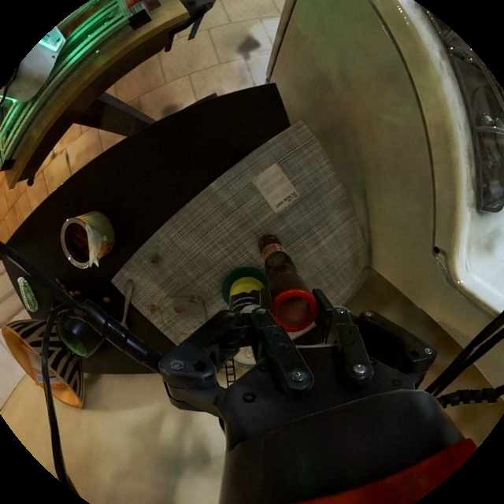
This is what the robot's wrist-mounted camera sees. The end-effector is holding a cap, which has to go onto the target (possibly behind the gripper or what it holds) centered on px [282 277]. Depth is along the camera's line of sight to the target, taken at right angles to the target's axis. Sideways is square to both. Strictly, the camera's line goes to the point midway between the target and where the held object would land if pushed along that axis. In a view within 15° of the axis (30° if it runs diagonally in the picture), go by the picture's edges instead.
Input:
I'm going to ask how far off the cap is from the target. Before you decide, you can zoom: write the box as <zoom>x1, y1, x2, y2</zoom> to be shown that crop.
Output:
<zoom>230, 240, 330, 340</zoom>
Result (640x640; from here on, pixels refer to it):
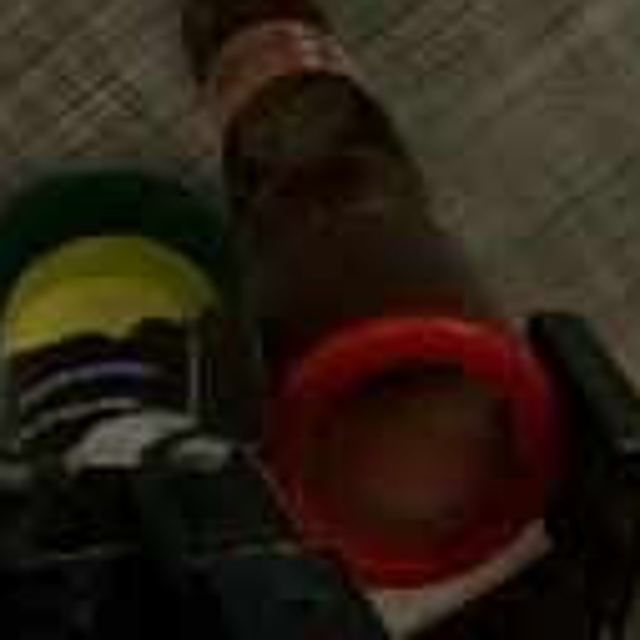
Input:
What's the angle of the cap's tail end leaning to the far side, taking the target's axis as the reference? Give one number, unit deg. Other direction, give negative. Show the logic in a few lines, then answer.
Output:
Leading end at (365, 336)
30 mm back along its center line: (394, 441)
If it were straight, that would be at (410, 464)
The difference has a component of 25.2 px to the near side
At about 6.26 px/mm, that's 25.2 / 6.26 = 4.0 mm
Its tail end leans asin(4.0 / 30) = 8° that way, so its leading end points to the far side
Final answer: -8
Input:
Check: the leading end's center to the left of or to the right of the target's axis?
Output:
left
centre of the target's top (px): (339, 237)
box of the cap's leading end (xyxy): [230, 208, 497, 454]
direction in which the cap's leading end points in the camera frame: [0.04, -0.24, 0.97]
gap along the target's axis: 32.0 mm
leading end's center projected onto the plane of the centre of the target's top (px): (328, 233)
